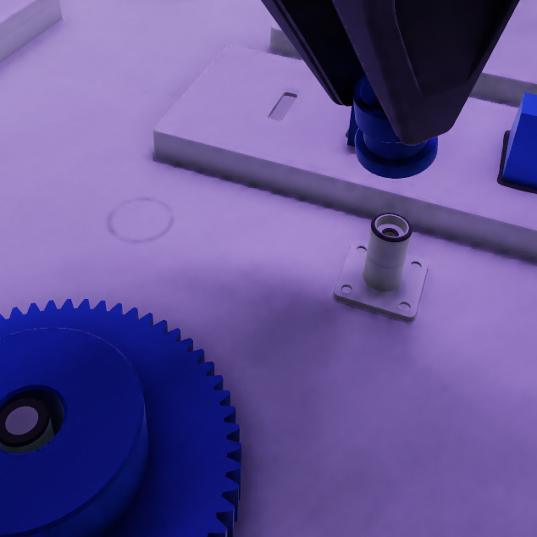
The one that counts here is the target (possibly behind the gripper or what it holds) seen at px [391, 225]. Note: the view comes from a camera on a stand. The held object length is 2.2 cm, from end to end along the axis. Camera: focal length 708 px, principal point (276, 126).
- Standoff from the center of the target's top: 21.3 mm
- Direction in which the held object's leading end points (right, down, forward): [0.15, 0.69, 0.70]

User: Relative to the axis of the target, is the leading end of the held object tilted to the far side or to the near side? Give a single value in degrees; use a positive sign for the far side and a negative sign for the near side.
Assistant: 12.6

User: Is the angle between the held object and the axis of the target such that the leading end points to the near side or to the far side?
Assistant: Far side
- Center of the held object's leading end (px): (396, 149)

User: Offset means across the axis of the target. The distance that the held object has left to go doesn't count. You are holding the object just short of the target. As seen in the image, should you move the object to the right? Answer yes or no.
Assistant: Yes

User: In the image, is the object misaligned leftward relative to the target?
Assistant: Yes

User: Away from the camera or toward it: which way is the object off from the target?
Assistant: toward

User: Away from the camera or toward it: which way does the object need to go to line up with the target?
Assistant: away
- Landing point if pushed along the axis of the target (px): (381, 234)

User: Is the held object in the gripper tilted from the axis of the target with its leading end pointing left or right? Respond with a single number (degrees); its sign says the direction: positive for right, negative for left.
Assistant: 8.5

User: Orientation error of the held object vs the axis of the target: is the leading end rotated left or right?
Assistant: Right
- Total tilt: 15.2°
